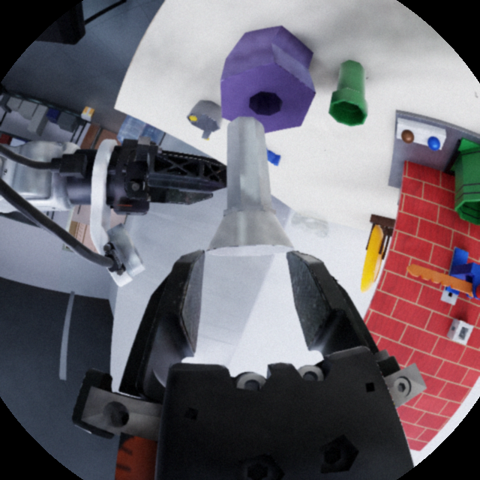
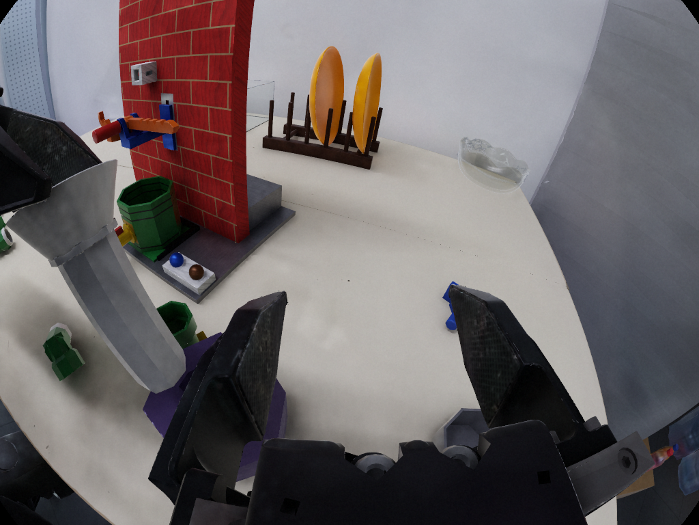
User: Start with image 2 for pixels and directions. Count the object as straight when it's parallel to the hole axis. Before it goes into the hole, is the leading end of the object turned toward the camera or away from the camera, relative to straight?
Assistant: toward
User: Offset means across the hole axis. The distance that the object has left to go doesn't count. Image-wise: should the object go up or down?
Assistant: Up
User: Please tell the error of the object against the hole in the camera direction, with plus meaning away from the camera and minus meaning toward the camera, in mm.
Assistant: -12 mm
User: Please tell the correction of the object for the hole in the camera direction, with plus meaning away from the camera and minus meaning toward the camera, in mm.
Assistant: +12 mm
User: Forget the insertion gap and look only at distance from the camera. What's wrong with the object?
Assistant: Too close to the camera.
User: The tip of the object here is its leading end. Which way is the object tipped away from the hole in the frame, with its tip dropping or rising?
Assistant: dropping
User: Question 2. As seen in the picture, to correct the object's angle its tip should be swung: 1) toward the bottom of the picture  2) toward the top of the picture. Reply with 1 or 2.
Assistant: 2
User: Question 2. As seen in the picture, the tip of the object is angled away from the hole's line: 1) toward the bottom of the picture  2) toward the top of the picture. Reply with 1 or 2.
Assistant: 1
